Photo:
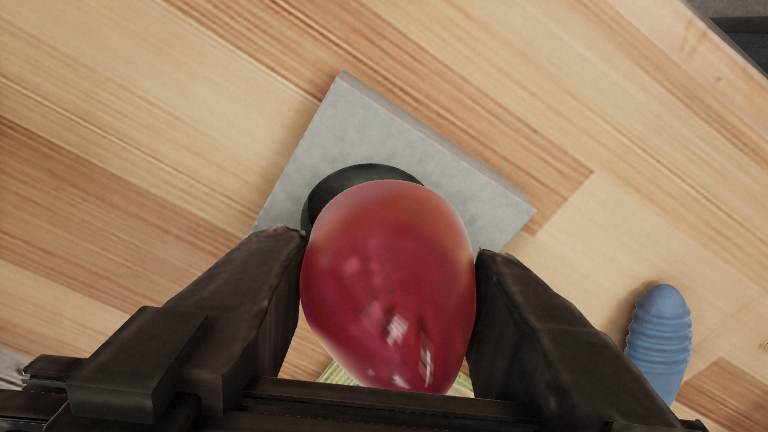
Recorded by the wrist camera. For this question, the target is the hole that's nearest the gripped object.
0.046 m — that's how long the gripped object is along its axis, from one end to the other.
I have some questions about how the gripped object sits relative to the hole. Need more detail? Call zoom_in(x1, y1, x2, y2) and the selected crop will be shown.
zoom_in(210, 62, 580, 432)
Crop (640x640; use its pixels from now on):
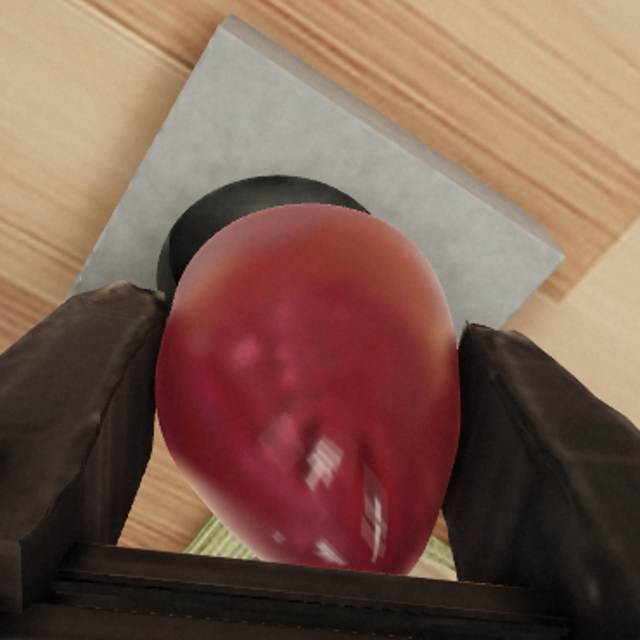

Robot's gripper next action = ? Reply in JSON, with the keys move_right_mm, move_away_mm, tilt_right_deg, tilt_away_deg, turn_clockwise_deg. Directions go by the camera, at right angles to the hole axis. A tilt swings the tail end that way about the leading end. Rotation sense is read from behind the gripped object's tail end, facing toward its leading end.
{"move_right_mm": -5.6, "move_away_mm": 2.6, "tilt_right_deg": 1, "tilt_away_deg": 0, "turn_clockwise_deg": 0}

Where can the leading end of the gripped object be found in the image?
[308, 326]

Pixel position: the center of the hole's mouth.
[277, 288]

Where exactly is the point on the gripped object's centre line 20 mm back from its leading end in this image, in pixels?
[306, 407]

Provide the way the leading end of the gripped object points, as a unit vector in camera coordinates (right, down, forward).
[0.02, -0.45, 0.89]

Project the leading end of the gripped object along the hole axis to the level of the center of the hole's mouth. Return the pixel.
[309, 276]

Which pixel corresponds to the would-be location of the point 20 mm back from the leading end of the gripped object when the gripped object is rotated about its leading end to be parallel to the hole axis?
[307, 407]
